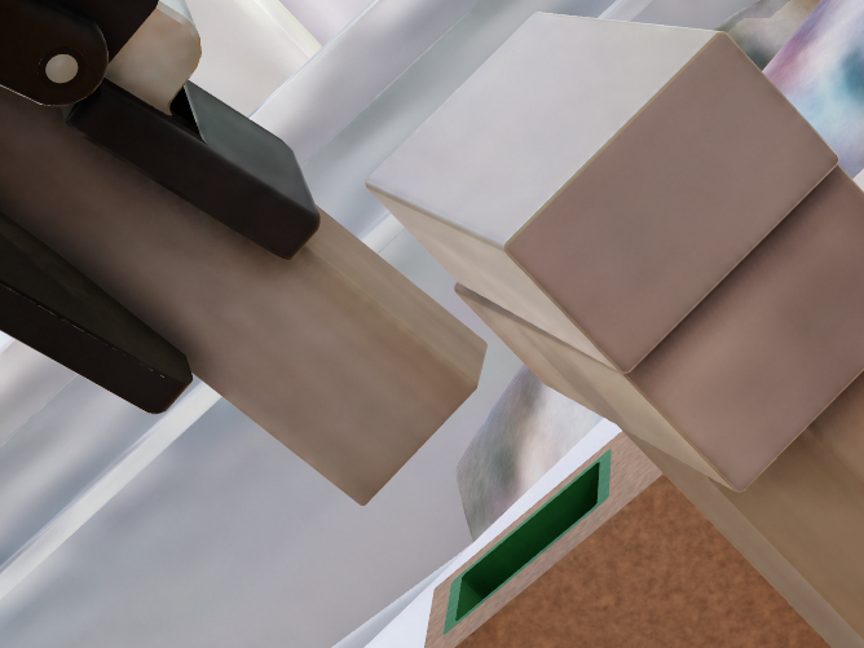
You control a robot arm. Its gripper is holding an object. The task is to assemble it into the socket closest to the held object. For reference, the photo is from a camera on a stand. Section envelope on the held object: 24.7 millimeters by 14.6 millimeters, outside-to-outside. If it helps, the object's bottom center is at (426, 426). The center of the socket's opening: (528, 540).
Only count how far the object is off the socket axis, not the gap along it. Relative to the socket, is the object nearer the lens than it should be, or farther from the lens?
Farther
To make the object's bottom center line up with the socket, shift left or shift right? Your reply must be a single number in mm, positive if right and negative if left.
-1
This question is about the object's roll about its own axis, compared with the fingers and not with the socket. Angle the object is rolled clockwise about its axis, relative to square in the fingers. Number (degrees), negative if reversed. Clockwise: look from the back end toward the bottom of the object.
5.7
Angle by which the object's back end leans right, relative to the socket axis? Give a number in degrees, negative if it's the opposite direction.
-6.6
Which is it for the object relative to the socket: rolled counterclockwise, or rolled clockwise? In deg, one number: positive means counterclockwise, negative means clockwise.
-5.1
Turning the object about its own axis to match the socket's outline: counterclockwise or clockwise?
counterclockwise
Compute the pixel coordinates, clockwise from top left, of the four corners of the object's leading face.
(490, 342), (479, 387), (362, 509), (376, 462)
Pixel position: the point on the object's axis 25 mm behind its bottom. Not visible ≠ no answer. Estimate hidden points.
(283, 311)
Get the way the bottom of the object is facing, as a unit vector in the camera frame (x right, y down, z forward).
[0.76, 0.62, 0.22]
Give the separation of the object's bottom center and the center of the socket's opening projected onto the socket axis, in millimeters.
21
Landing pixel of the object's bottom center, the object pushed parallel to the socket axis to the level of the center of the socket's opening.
(532, 532)
